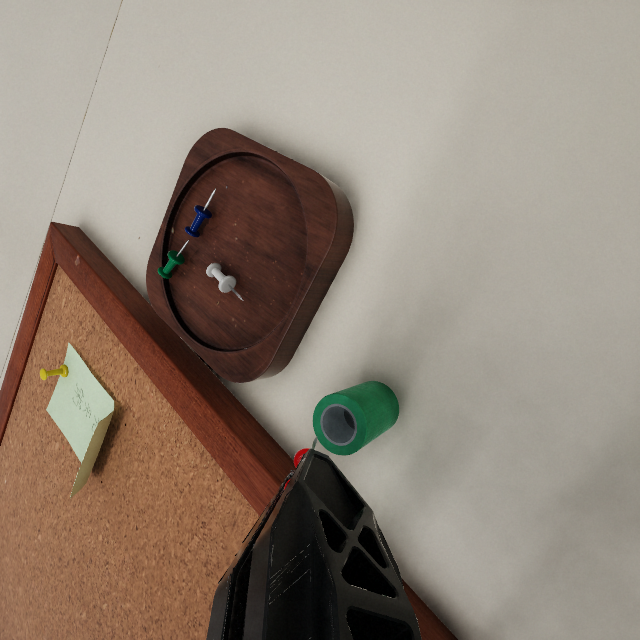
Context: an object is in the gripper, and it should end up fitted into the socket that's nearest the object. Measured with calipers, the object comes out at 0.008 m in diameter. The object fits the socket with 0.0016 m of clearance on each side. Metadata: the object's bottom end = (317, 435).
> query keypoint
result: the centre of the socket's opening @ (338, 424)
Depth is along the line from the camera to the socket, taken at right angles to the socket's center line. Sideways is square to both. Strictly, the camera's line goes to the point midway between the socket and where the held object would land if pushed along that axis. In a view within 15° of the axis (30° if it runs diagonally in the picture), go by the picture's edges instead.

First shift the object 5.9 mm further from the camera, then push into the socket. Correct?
No. That move goes the wrong way. Swing the object's rear end 24° toward the top of the picture and 8° further from the camera, pivoting on its leading end. Move the object 5.9 mm nearer to the camera. Then guide it straight in.
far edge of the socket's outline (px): (324, 431)
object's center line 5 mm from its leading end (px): (313, 446)
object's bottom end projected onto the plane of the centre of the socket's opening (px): (323, 432)
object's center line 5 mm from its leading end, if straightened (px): (307, 440)
